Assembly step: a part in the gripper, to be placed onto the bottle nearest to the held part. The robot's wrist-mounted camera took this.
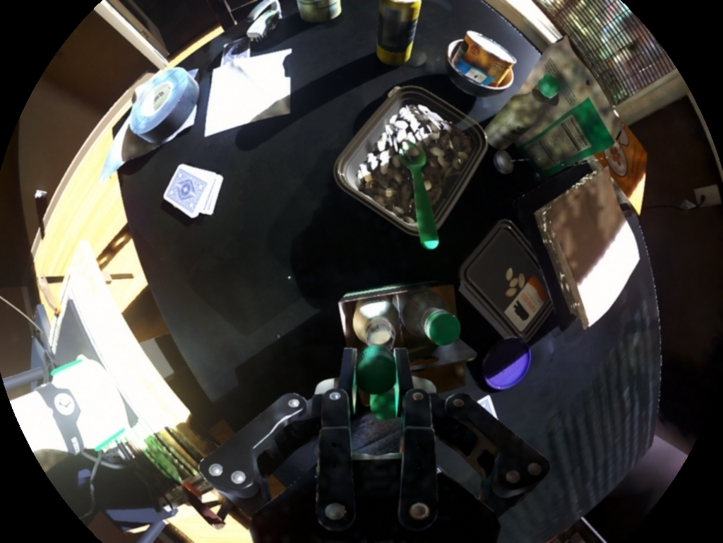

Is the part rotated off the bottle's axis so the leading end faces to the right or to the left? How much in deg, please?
right, 2°
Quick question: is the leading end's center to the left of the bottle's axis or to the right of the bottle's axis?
left
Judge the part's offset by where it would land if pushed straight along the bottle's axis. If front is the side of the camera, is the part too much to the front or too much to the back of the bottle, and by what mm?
Too much to the back, 2.9 mm.
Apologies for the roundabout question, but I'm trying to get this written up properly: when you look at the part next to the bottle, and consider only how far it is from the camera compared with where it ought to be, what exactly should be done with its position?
Move it closer to the camera
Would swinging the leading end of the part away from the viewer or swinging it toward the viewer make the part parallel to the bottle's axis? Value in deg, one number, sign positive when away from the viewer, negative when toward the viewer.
2
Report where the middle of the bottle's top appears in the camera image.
[381, 341]
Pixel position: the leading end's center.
[375, 363]
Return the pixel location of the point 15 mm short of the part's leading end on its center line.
[375, 374]
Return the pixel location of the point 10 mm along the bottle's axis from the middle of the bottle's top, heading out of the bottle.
[382, 345]
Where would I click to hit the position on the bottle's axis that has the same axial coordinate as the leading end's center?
[385, 357]
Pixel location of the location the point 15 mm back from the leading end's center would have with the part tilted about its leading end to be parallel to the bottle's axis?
[376, 373]
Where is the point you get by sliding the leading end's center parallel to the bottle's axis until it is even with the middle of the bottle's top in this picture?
[373, 346]
